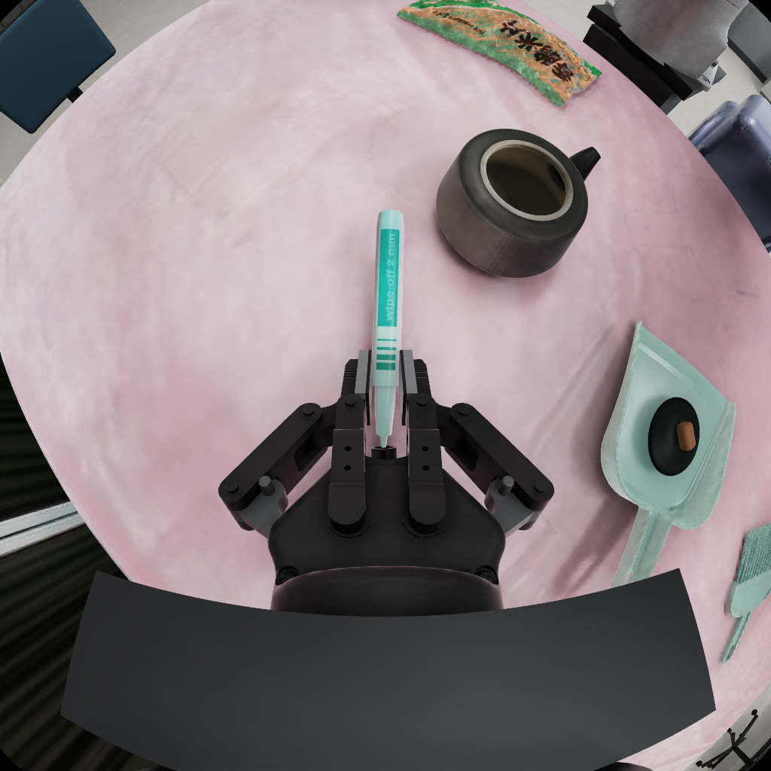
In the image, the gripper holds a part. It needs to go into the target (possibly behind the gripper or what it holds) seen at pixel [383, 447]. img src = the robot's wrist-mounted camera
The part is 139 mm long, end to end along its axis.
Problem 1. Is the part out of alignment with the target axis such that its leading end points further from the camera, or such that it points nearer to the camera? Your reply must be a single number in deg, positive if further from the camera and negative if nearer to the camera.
8

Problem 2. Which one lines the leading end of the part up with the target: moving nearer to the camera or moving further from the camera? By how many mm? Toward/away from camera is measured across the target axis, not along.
Can't tell exactly from this view: probably between 1.0 mm further and 21.0 mm further. A closer look or another angle would help.

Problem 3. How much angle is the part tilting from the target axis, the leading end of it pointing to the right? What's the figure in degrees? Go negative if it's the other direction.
-4
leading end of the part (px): [383, 447]
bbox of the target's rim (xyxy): [373, 446, 393, 448]
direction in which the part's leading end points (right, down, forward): [-0.03, 0.99, 0.10]
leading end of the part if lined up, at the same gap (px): [383, 445]
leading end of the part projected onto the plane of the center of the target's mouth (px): [383, 448]
